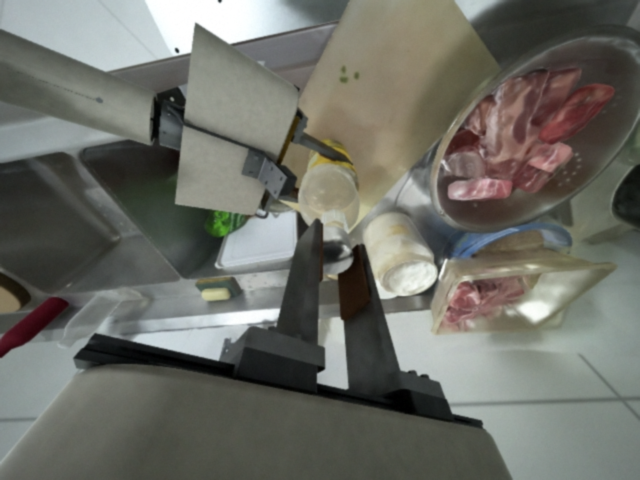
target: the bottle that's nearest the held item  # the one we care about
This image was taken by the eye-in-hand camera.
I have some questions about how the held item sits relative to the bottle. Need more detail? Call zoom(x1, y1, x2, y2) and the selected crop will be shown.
zoom(270, 180, 370, 280)
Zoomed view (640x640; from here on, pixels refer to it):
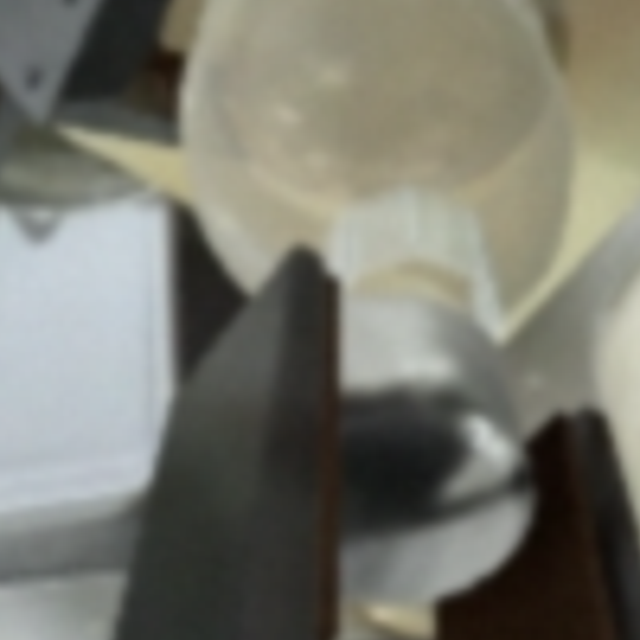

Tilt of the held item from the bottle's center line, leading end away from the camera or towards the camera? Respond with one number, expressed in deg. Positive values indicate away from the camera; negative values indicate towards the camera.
0

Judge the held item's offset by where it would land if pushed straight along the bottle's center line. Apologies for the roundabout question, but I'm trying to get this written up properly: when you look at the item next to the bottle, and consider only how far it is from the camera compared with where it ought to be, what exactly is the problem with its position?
It's too close to the camera

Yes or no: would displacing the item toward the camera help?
No

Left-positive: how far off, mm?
4.2 mm
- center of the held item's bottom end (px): [382, 399]
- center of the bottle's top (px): [411, 328]
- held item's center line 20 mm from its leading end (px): [391, 521]
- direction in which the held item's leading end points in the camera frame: [-0.01, -0.62, 0.79]
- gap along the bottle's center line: 20.6 mm
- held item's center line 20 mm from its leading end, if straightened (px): [388, 522]
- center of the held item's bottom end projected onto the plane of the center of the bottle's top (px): [376, 297]
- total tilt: 1 degree
